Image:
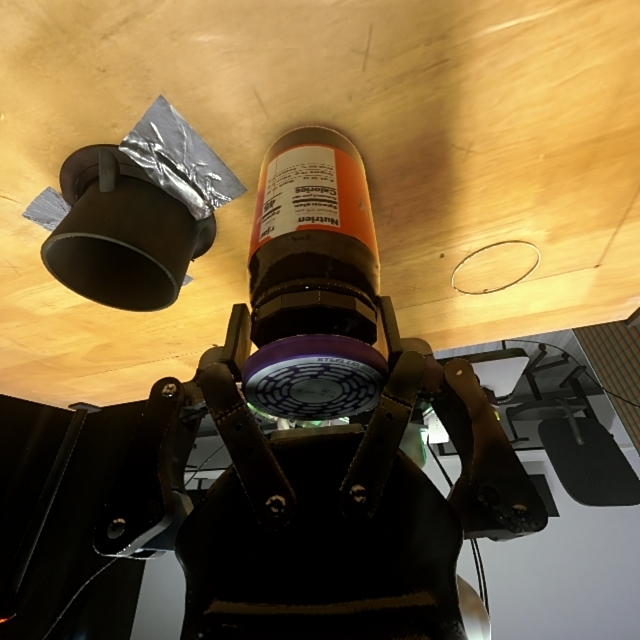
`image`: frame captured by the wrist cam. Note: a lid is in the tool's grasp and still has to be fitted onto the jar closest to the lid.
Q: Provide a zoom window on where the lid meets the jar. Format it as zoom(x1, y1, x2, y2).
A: zoom(200, 220, 470, 490)
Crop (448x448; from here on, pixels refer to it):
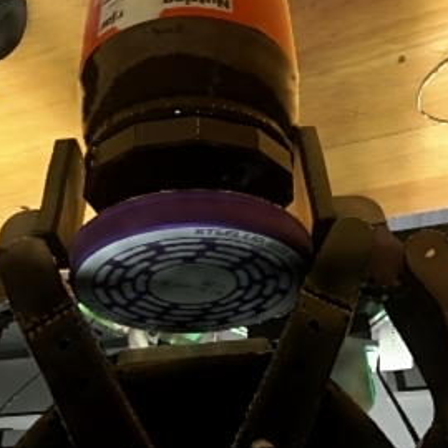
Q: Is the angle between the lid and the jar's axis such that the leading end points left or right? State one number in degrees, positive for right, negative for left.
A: -0.8
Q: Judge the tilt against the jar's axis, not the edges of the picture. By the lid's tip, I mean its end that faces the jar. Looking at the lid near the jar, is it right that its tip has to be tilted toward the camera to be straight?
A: Yes
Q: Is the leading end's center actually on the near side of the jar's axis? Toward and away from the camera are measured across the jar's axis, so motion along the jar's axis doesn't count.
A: no
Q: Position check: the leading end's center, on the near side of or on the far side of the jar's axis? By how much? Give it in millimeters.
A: 5.9 mm to the far side
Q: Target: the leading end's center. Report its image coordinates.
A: x=191, y=260
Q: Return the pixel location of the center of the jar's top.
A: x=189, y=199
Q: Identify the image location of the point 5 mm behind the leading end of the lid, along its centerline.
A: x=192, y=276
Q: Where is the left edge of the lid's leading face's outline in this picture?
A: x=71, y=263
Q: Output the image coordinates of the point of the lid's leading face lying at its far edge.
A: x=192, y=309
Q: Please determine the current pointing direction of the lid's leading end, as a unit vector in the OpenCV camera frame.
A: [-0.04, -0.77, 0.64]
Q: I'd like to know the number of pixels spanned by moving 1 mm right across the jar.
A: 3.5
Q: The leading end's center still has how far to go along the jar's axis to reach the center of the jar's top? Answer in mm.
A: 16.0 mm
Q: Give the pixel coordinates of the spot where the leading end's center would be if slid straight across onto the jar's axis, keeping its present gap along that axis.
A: x=190, y=252
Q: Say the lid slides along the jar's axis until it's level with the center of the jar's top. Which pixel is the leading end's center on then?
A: x=191, y=208
